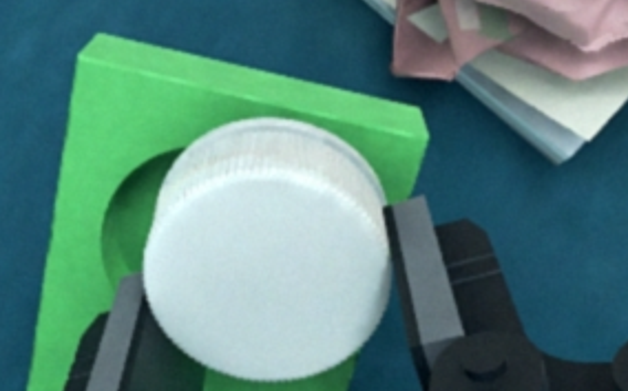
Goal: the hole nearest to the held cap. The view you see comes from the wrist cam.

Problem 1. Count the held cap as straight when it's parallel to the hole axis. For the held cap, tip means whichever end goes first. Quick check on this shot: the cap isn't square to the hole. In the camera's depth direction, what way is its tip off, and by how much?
Toward the camera, 2°

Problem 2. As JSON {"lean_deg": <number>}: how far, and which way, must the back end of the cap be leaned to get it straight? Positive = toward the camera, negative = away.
{"lean_deg": 2}

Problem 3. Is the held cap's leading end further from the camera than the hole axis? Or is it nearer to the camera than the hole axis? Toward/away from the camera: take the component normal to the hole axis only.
nearer

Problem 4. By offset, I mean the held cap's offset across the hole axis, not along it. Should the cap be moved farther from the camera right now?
Yes

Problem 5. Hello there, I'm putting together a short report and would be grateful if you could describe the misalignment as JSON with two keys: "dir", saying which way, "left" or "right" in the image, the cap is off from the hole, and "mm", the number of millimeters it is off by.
{"dir": "right", "mm": 9.0}

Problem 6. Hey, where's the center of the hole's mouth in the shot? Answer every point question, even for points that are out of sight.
(211, 251)

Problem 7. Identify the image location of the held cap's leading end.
(271, 225)

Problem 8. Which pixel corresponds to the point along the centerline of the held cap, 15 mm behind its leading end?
(266, 272)

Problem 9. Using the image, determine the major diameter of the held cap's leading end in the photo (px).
231 px

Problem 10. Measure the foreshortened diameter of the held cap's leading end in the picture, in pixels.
204 px

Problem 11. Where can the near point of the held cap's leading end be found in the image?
(292, 118)

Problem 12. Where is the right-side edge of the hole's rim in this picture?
(323, 271)

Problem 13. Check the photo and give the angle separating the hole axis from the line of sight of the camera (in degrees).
28°

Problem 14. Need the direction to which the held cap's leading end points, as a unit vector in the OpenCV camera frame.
[0.08, -0.42, 0.91]

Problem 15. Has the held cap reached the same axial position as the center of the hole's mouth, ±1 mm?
no

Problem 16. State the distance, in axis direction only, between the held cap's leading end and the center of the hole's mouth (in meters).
0.0056 m

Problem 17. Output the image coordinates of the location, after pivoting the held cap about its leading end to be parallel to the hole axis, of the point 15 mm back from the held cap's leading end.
(265, 269)

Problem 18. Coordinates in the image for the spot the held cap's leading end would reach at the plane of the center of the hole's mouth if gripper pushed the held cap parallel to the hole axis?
(272, 210)
